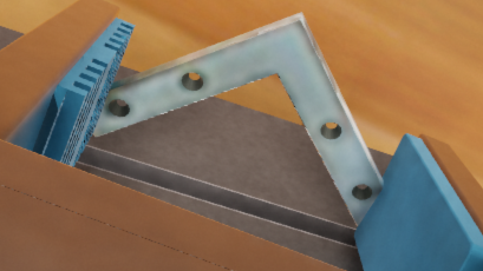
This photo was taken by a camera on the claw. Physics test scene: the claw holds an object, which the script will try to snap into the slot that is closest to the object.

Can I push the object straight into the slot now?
Yes. It's lined up and straight, so push it straight in.
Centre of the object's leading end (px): [230, 180]
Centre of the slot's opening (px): [224, 197]
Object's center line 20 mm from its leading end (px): [268, 92]
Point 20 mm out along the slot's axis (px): [260, 114]
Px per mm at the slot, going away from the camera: 3.7
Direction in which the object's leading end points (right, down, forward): [-0.35, 0.74, 0.57]
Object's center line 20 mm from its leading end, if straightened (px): [266, 93]
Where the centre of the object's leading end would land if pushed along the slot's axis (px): [222, 197]
